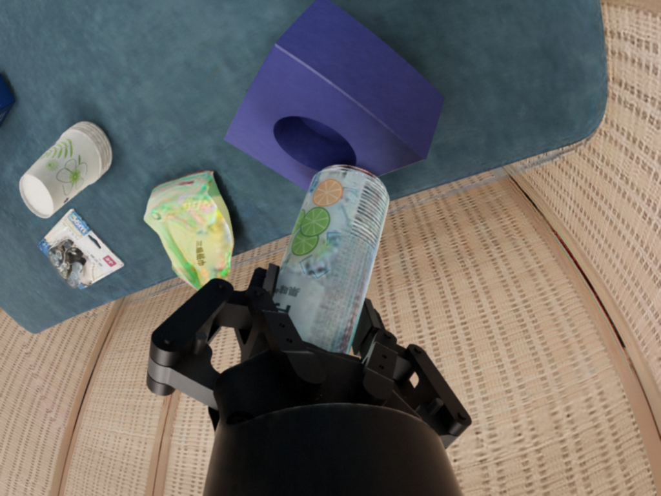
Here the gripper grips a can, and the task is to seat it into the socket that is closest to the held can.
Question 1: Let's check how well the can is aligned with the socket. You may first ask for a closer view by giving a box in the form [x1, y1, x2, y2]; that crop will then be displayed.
[210, 70, 520, 380]
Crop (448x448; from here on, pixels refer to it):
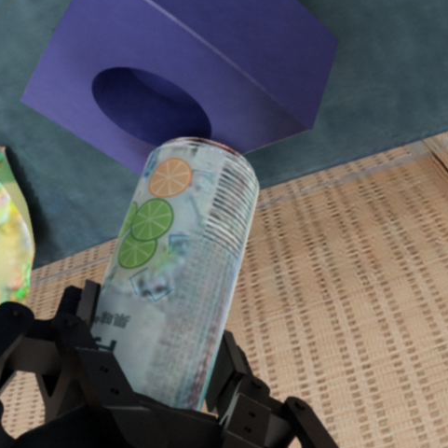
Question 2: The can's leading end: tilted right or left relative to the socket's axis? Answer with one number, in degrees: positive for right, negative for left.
-5
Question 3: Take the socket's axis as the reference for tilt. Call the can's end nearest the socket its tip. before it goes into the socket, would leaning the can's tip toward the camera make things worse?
no
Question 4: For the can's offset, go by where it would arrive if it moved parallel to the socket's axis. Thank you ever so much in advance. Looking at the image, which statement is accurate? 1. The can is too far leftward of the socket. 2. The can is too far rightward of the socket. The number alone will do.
2
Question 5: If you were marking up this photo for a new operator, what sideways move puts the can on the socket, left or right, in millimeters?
Left, 35 mm
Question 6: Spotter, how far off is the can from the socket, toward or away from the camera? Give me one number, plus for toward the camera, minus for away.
-19 mm
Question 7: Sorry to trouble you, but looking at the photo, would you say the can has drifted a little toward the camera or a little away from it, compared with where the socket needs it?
away
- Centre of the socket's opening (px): (150, 112)
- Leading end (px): (205, 168)
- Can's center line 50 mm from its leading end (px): (176, 262)
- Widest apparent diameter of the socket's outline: 130 px
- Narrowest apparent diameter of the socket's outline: 66 px
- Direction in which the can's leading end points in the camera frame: [0.28, -0.90, 0.33]
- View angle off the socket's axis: 60°
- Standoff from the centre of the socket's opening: 4 mm
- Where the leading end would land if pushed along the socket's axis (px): (208, 162)
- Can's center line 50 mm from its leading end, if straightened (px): (164, 260)
